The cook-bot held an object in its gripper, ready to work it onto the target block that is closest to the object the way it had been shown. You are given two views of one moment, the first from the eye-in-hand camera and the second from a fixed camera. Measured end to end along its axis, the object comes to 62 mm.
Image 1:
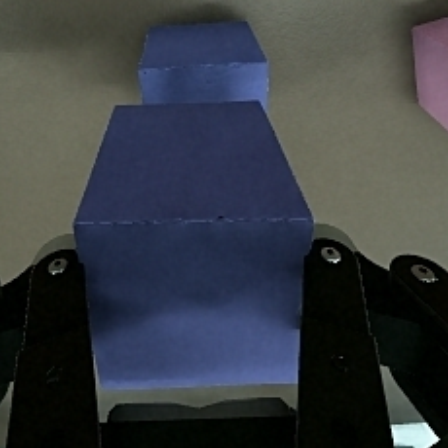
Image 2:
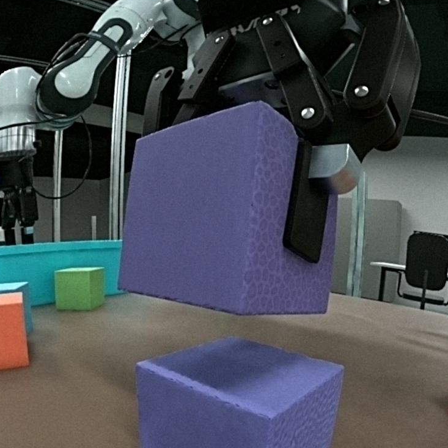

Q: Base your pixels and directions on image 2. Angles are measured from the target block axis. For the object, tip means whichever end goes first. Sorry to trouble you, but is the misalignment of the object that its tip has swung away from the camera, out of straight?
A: No
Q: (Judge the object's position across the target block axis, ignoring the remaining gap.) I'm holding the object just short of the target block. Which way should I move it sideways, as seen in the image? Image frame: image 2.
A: Right.
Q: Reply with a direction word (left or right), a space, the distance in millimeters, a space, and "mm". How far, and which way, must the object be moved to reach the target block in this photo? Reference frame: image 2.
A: right 9.5 mm
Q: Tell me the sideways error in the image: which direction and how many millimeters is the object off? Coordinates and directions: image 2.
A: Left, 9.5 mm
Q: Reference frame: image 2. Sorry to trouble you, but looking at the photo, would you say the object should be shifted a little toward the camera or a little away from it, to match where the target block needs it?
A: toward
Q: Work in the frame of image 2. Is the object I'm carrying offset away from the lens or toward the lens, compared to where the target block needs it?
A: It's offset away from the lens.
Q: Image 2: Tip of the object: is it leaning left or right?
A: Left.
